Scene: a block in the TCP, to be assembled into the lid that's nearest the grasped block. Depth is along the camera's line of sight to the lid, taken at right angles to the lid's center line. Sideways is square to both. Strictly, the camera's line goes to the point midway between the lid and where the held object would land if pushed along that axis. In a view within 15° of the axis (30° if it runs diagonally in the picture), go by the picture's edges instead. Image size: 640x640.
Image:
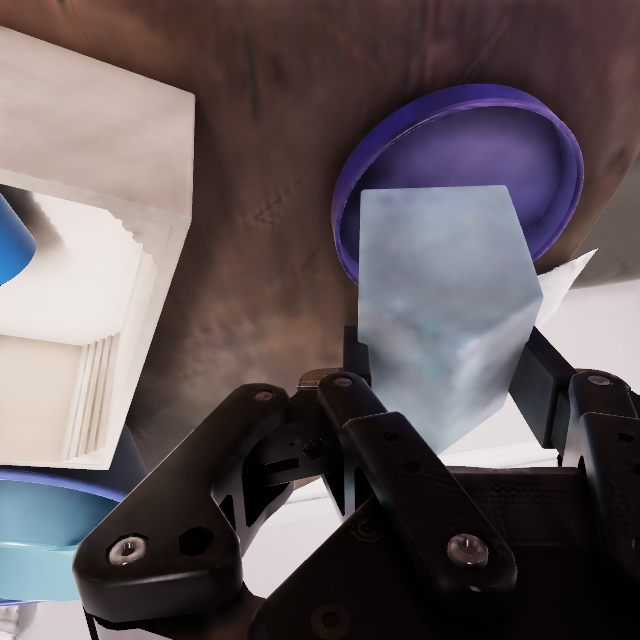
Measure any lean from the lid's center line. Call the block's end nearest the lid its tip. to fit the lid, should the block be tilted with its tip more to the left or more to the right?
left
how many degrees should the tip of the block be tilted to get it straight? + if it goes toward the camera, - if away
+7°
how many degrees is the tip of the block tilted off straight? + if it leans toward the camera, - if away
-7°
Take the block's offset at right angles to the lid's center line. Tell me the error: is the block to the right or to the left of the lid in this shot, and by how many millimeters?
To the left, 14.1 millimeters
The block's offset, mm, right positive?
-14.1 mm
